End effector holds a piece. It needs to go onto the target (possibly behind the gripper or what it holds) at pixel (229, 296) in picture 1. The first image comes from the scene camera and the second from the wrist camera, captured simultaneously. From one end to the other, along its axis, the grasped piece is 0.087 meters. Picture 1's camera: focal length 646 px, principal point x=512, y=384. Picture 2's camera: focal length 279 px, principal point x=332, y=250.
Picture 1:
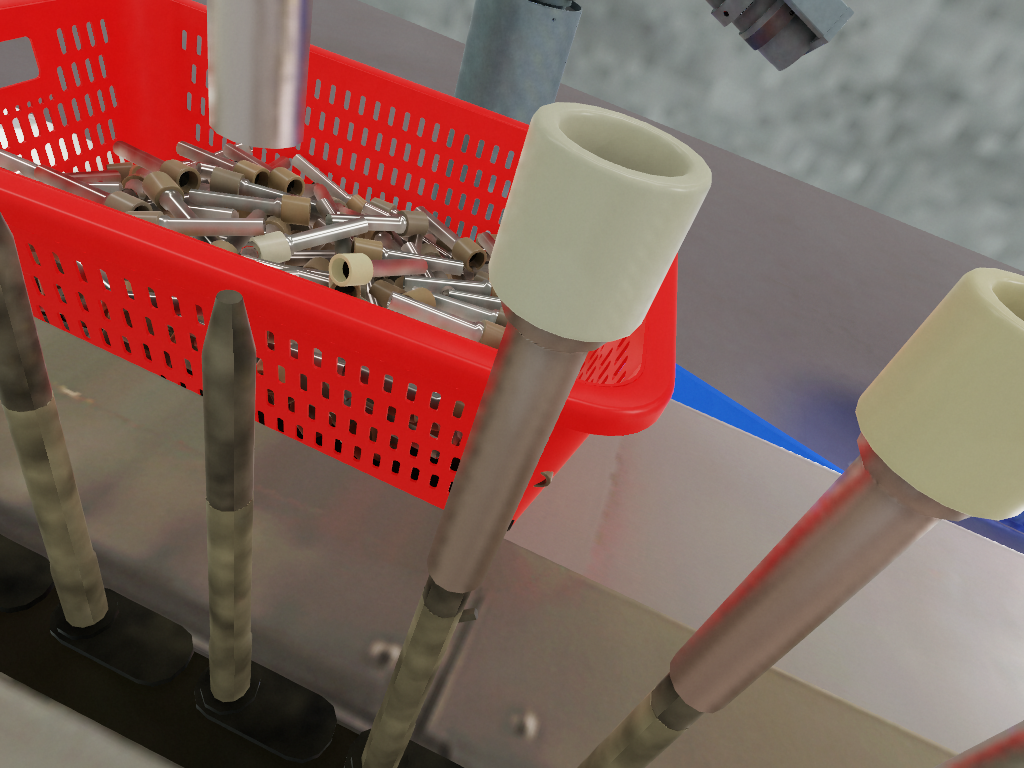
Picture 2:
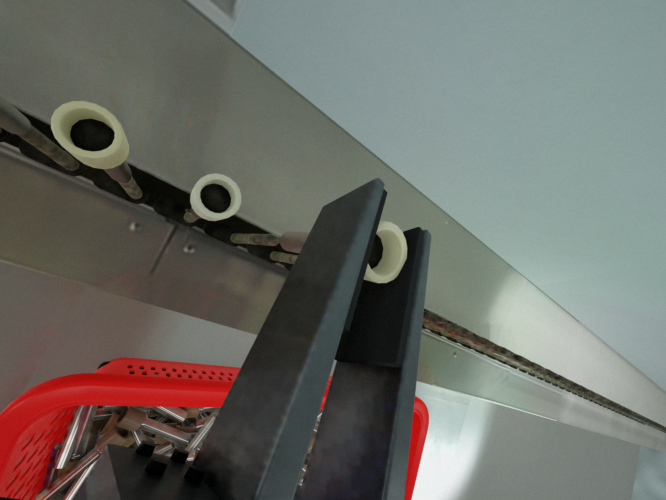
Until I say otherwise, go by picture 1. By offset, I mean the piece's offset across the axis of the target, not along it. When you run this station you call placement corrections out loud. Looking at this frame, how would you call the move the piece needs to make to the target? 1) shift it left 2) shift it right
1

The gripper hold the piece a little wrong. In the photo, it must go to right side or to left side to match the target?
Left side
